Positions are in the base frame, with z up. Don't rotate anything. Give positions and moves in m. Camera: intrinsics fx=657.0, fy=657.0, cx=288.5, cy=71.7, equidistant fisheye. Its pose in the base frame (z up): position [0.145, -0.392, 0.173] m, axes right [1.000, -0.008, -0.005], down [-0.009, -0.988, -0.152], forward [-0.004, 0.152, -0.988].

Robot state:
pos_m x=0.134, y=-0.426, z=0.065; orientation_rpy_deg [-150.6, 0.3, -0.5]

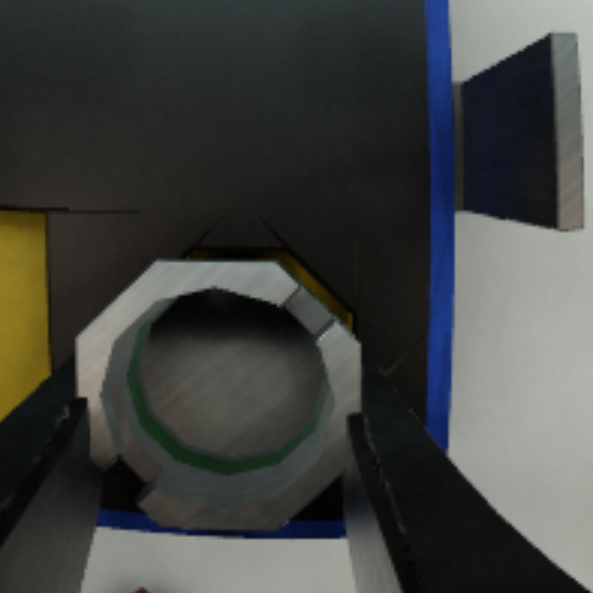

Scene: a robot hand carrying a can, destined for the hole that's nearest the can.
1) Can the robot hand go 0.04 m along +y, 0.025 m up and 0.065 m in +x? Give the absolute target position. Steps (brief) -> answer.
Now at x=0.134, y=-0.426, z=0.065
Move by x=0.065, y=0.040, z=0.025
x: 0.134 + 0.065 = 0.199
y: -0.426 + 0.040 = -0.386
z: 0.065 + 0.025 = 0.090
Final answer: x=0.199, y=-0.386, z=0.090
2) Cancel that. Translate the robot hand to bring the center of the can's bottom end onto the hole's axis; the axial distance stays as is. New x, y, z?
x=0.135, y=-0.426, z=0.065
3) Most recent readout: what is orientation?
[-150.6, 0.3, -0.5]
